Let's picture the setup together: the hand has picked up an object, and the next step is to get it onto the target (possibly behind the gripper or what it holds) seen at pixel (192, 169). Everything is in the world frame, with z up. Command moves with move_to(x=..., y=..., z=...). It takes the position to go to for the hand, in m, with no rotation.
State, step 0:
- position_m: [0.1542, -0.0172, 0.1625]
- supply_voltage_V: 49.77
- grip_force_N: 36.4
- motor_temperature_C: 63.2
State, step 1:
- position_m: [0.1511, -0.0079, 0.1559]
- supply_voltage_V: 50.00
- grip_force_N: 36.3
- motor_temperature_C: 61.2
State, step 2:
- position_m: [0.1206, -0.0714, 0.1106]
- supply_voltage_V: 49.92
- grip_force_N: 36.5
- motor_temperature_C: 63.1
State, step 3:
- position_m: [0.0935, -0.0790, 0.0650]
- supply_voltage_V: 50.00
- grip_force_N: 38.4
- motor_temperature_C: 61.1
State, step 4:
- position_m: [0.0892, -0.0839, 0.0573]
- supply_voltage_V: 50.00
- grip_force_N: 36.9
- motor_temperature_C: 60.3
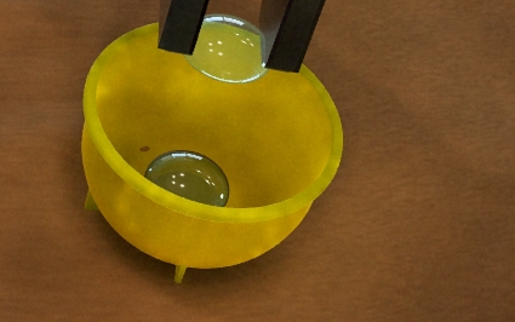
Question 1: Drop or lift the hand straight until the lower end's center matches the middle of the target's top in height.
move_to(x=0.0892, y=-0.0839, z=0.0220)
